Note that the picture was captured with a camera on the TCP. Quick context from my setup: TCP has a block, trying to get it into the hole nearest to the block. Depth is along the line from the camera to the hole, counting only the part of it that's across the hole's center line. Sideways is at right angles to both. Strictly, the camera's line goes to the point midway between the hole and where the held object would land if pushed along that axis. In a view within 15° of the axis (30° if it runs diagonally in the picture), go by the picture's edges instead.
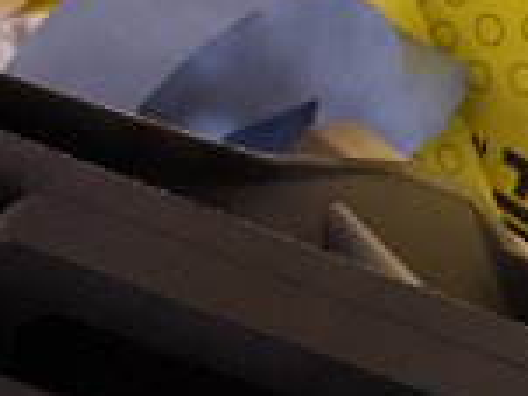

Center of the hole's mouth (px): x=257, y=197
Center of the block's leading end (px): x=298, y=189
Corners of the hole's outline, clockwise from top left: x=221, y=136, x=319, y=97, x=286, y=246, x=193, y=298
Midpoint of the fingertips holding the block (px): x=403, y=261
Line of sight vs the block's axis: 64.7°
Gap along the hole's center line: 2.0 mm
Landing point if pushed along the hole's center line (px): x=289, y=182
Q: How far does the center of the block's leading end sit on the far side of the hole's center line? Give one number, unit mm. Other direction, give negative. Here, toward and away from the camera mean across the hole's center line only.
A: 5.5
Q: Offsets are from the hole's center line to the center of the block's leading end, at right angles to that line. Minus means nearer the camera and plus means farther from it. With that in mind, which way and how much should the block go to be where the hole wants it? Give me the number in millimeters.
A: -5.5 mm
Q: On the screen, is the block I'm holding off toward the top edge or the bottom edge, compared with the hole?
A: top
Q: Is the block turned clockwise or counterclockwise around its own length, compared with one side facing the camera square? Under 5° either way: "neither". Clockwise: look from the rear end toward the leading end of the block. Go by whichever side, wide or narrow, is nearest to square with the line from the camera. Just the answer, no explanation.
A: Counterclockwise
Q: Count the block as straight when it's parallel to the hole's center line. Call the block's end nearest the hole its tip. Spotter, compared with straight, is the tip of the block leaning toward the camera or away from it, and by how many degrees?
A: Toward the camera, 3.5°
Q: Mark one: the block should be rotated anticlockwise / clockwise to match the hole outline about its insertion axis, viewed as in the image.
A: anticlockwise
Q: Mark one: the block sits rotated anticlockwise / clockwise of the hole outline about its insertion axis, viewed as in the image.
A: clockwise
